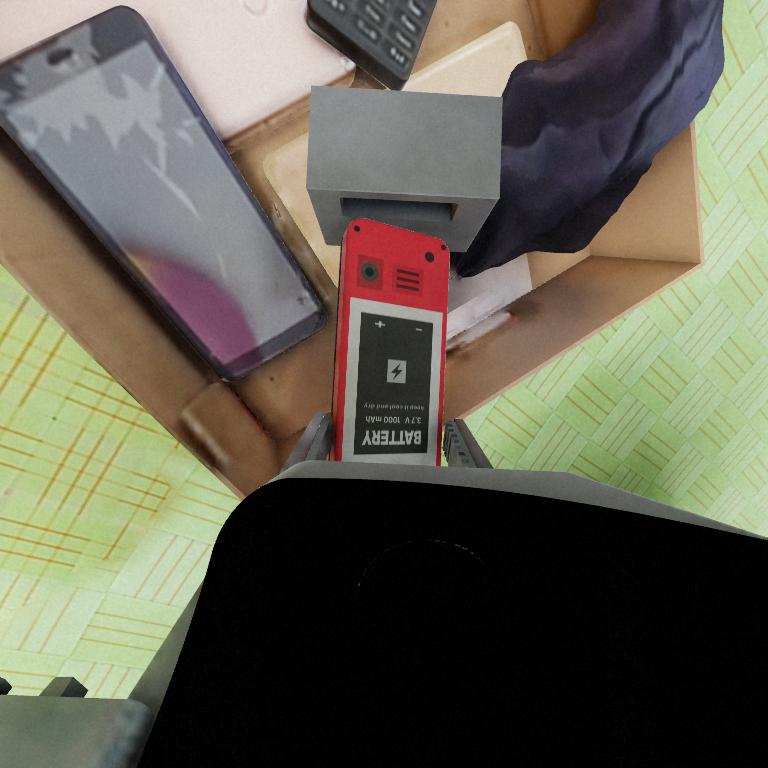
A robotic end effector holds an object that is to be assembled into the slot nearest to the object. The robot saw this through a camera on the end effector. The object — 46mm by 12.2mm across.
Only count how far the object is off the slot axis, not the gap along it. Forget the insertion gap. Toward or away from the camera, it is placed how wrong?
Too far away from the camera
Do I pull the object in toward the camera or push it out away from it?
Pull it in toward the camera, 4.2 mm.
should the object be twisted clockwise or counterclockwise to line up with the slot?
counterclockwise
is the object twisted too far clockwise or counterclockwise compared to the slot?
clockwise
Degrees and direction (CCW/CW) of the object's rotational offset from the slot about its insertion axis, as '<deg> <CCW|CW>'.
21 CW
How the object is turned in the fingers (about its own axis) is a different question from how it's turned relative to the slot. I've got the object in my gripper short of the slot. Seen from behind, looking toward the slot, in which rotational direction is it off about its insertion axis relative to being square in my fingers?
Clockwise
